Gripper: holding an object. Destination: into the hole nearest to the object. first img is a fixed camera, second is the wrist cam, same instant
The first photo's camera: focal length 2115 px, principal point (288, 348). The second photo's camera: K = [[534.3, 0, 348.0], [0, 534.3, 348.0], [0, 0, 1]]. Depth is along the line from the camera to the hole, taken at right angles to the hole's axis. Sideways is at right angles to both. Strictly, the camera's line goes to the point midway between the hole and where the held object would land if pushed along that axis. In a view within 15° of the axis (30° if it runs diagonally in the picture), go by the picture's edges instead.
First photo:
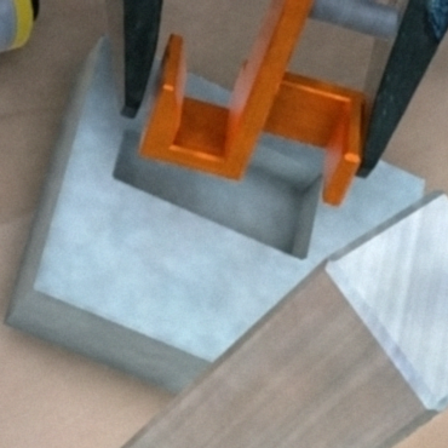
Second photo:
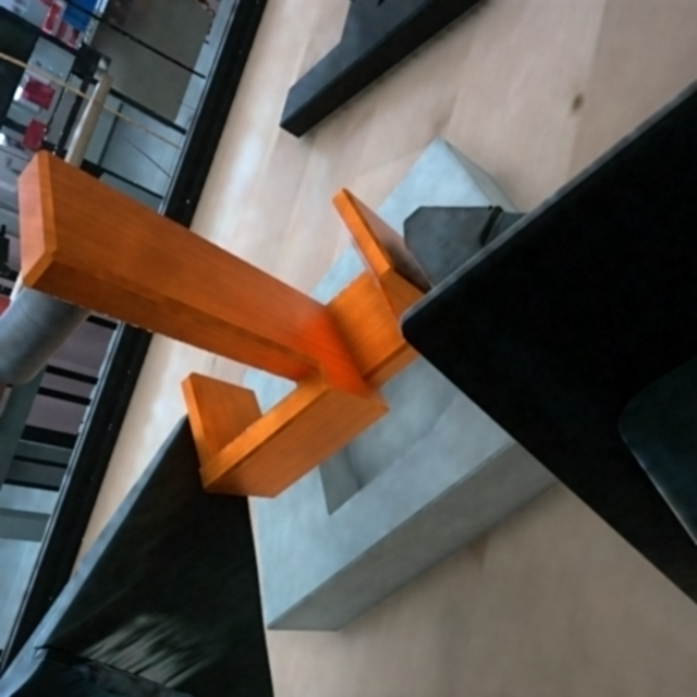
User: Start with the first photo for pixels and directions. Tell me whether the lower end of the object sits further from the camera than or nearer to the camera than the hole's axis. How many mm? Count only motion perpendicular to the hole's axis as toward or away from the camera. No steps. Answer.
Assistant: Further, 0.5 mm

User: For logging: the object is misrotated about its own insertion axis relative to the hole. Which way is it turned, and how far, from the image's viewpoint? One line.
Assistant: counterclockwise 2 degrees

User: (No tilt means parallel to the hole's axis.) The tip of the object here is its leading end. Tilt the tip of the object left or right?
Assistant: Left

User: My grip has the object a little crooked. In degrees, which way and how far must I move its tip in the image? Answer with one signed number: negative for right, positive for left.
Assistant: 15°

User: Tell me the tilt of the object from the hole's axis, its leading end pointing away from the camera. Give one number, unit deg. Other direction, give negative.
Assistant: -6
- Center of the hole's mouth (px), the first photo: (220, 175)
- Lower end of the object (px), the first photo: (243, 149)
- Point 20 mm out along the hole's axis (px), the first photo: (255, 137)
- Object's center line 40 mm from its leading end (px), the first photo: (290, 30)
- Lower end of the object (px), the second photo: (343, 376)
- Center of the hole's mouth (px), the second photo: (391, 391)
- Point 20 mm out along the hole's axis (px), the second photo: (314, 363)
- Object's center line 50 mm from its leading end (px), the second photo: (109, 280)
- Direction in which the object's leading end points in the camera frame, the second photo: [0.58, 0.28, 0.76]
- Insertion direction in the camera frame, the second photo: [0.78, 0.31, 0.55]
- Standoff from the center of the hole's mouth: 13.0 mm
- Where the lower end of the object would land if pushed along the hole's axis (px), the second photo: (392, 393)
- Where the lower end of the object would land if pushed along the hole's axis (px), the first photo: (221, 173)

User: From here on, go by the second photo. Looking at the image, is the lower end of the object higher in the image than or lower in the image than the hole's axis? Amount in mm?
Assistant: Lower, 0.3 mm
